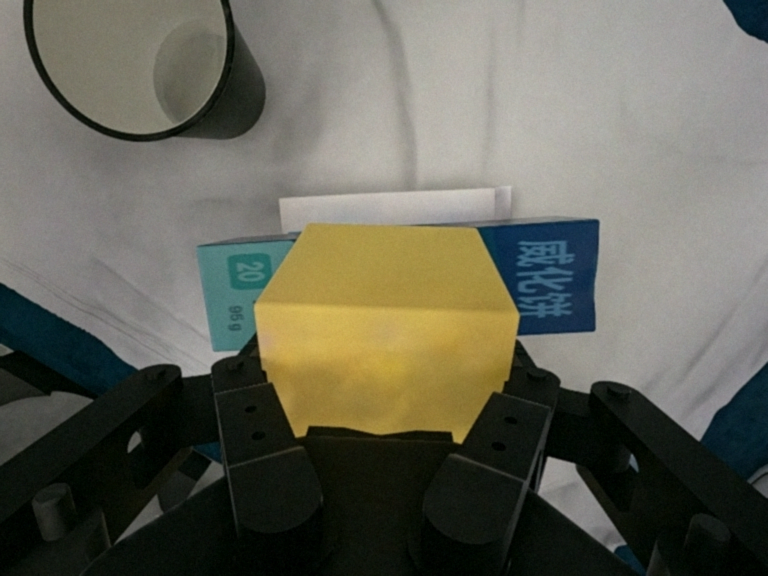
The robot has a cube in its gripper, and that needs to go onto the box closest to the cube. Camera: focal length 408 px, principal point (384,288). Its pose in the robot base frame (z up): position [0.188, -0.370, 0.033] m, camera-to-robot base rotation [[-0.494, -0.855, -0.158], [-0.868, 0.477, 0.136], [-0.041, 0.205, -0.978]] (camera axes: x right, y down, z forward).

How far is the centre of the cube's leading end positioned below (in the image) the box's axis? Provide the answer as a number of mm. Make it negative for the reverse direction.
2.4
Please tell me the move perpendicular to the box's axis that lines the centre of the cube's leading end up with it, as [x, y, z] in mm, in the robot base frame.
[0.6, -3.8, 0.0]
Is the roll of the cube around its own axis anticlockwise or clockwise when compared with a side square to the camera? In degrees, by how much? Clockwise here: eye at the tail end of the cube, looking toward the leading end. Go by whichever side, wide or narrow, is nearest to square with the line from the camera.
1 degree anticlockwise
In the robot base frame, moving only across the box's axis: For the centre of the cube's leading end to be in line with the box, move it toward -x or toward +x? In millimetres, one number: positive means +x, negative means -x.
0.6
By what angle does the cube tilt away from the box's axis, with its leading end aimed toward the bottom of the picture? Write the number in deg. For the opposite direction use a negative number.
-15
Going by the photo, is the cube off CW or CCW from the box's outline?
It's off 6° CW.
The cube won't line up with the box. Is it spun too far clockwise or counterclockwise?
It's spun 6° too far clockwise.
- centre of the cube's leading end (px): (389,299)
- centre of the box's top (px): (396,289)
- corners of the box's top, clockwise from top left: (194,245), (601,218), (597,333), (211,353)
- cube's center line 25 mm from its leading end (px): (387,329)
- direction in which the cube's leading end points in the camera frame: [0.03, -0.44, 0.90]
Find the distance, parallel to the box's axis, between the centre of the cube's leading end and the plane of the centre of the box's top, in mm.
Can't tell exactly from nearly end-on: roughly 6 to 26 mm. A side view would settle it.
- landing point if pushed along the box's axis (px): (389,294)
